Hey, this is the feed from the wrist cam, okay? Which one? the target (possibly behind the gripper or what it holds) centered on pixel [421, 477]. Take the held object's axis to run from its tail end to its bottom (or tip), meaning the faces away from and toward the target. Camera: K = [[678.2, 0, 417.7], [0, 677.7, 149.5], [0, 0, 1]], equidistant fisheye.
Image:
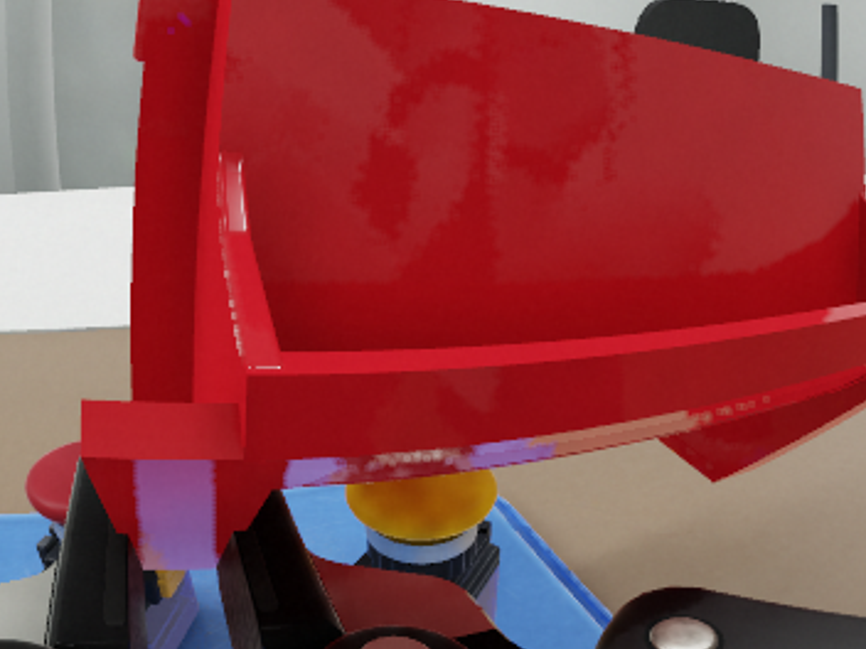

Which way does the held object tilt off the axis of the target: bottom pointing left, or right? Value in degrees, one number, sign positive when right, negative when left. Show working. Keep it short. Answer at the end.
Bottom at (376, 350)
50 mm back along its center line: (401, 143)
If it were straight, that would be at (371, 142)
The difference has a component of 30.5 px right
At about 4.51 px/mm, that's 30.5 / 4.51 = 6.8 mm
Its tail end leans asin(6.8 / 50) = 8° that way, so its bottom points left
Final answer: -8

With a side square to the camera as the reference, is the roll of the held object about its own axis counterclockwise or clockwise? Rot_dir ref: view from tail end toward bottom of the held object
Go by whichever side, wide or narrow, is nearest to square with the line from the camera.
Counterclockwise

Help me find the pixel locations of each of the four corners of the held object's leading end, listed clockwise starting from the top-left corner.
(147, 250), (465, 260), (756, 473), (136, 576)

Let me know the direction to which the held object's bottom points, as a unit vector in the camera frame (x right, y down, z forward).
[-0.13, 0.98, 0.13]

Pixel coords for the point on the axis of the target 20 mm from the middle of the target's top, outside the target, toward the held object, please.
(420, 413)

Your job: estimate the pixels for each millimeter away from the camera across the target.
2.2

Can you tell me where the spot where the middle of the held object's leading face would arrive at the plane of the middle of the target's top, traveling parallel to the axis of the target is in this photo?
(381, 476)

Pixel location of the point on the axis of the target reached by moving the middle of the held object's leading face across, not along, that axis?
(419, 350)
